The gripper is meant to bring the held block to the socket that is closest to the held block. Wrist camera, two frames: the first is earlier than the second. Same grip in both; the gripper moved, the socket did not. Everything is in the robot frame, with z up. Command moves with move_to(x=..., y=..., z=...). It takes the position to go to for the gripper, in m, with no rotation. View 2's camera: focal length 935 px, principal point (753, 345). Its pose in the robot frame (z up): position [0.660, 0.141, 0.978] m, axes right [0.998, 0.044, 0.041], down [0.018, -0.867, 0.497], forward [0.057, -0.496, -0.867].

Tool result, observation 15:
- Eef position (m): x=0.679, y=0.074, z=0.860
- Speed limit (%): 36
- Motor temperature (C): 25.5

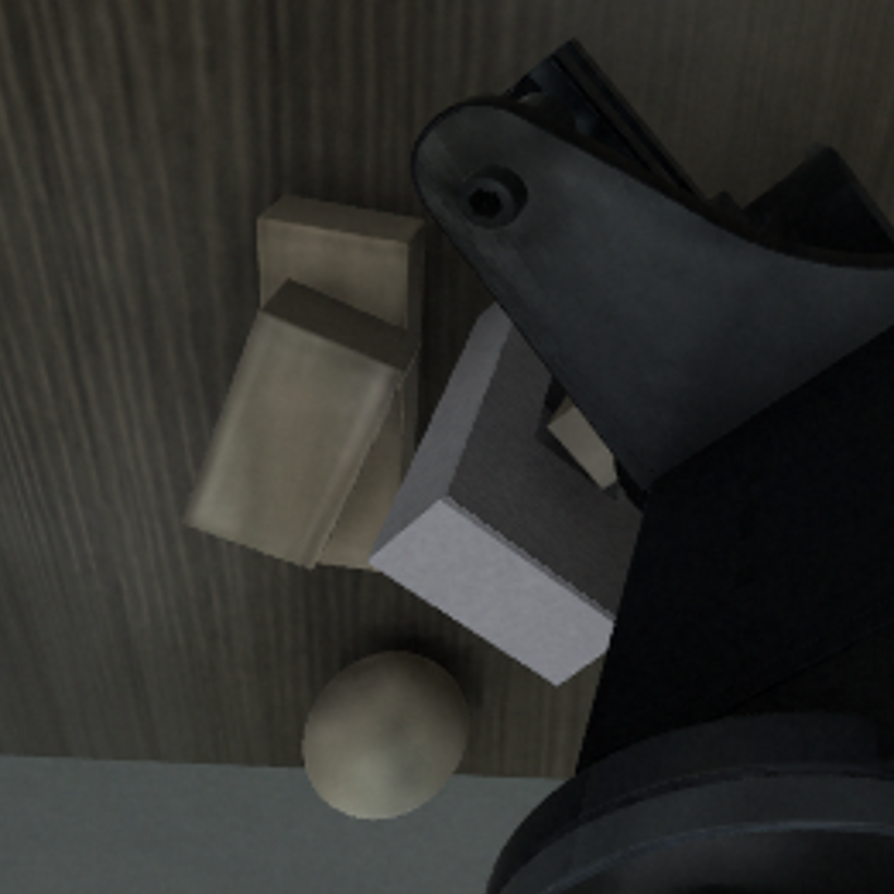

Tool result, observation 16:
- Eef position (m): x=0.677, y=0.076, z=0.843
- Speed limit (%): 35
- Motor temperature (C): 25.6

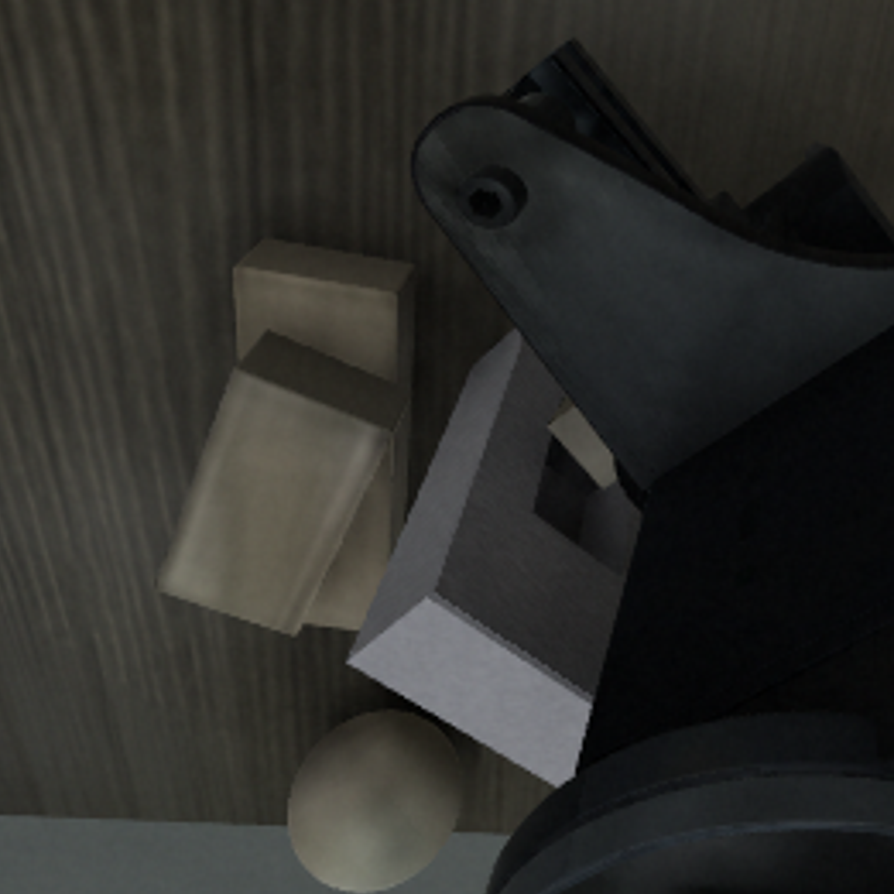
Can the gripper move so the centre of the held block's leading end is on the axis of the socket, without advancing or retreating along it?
move_to(x=0.682, y=0.071, z=0.846)
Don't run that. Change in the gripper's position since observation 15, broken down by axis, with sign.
x=-0.002, y=0.002, z=-0.017
